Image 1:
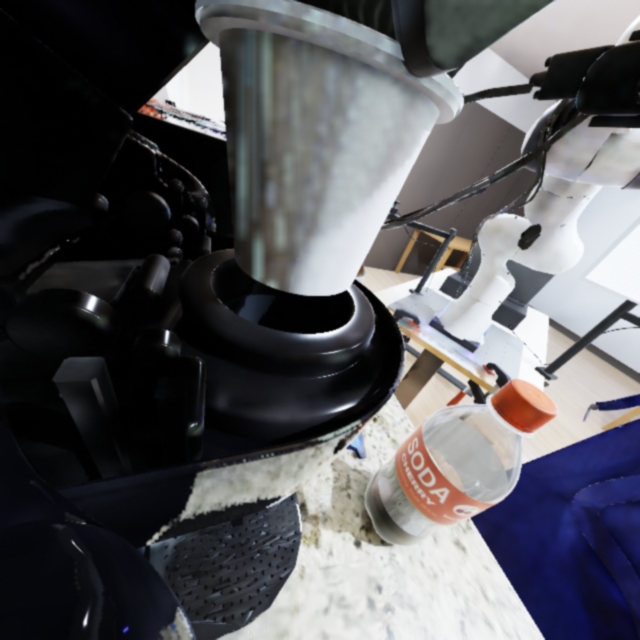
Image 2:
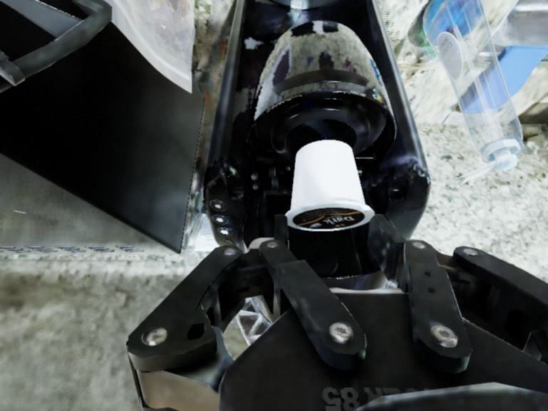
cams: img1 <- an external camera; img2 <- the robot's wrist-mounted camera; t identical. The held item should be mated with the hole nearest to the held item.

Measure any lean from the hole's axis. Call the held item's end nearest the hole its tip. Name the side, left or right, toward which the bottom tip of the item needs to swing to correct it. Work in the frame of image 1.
left
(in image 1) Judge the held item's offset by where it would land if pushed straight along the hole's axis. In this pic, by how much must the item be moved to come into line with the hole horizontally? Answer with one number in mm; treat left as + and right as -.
+0.9 mm
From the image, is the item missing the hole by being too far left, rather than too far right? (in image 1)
No
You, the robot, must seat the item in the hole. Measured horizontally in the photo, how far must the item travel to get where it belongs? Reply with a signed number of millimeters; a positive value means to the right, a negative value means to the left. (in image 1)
-0.9 mm
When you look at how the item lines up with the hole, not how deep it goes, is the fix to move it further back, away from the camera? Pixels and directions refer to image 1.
Yes
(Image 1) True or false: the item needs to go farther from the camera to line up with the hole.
True
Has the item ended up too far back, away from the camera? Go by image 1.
No
